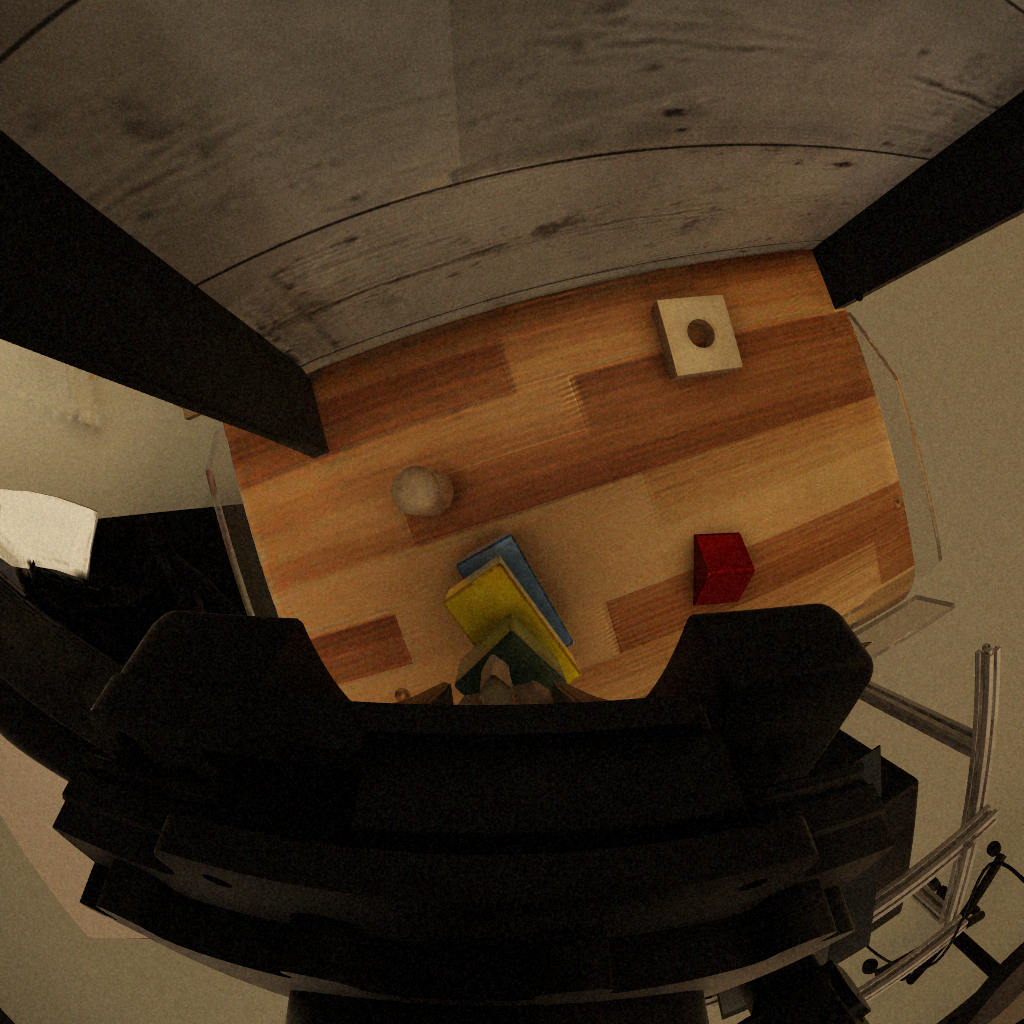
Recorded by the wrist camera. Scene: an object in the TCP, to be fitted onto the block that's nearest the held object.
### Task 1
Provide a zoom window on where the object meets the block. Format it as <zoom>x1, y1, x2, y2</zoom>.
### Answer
<zoom>390, 580, 650, 840</zoom>
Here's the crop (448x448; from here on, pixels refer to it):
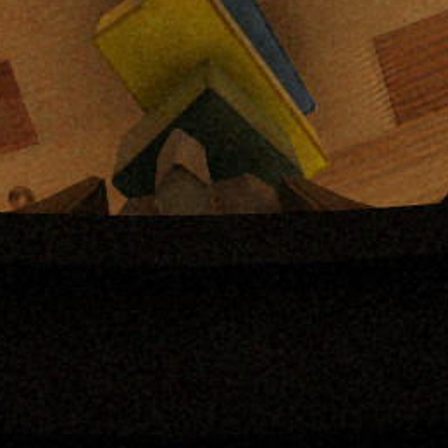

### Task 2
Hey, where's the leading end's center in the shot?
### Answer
(192,207)

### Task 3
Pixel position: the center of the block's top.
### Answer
(209,183)

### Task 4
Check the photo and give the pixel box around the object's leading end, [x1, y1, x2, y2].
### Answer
[107, 125, 277, 284]

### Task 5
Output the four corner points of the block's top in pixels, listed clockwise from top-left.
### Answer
(108,184), (209,86), (309,179), (208,271)

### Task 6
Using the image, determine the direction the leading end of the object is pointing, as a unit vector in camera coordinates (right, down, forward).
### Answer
[-0.03, 0.04, 1.00]

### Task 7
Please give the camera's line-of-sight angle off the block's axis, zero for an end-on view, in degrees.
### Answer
21

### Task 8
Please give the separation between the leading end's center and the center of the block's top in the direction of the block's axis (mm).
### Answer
6.9

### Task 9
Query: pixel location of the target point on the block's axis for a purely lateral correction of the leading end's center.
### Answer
(210,195)

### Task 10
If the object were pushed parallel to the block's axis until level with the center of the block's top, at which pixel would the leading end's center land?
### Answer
(191,194)

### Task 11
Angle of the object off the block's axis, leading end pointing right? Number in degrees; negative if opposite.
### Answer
0

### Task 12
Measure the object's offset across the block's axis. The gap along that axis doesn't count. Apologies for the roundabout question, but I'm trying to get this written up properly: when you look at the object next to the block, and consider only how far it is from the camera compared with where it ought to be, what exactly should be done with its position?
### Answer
Move it closer to the camera

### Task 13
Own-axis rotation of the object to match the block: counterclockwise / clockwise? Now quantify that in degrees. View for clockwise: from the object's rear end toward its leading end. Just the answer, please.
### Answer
12 degrees clockwise

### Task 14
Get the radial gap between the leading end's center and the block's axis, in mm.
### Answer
4.4
